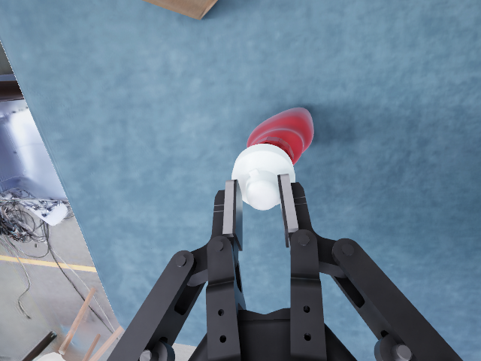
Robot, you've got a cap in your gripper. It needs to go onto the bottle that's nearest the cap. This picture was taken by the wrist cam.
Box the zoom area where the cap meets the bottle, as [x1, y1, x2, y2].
[210, 120, 320, 230]
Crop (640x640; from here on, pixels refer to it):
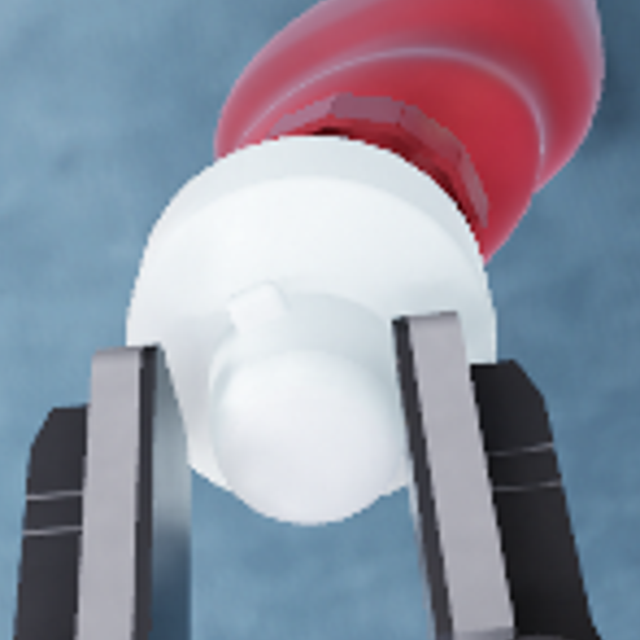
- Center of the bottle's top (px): (346, 249)
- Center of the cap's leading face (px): (310, 299)
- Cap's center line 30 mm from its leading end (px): (307, 423)
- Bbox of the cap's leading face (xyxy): [139, 134, 484, 447]
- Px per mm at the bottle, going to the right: 7.5
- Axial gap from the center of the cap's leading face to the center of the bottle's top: 20 mm
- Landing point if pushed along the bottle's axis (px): (332, 246)
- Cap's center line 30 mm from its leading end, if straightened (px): (267, 402)
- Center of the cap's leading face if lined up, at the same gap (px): (326, 302)
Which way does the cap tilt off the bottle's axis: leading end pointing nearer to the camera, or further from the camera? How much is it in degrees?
Nearer, 1 deg
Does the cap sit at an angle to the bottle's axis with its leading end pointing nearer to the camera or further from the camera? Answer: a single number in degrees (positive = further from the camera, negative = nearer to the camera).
-1
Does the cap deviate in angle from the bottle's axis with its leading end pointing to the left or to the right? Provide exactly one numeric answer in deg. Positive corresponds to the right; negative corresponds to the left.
-9
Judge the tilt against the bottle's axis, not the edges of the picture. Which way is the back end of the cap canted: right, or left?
It's canted right.
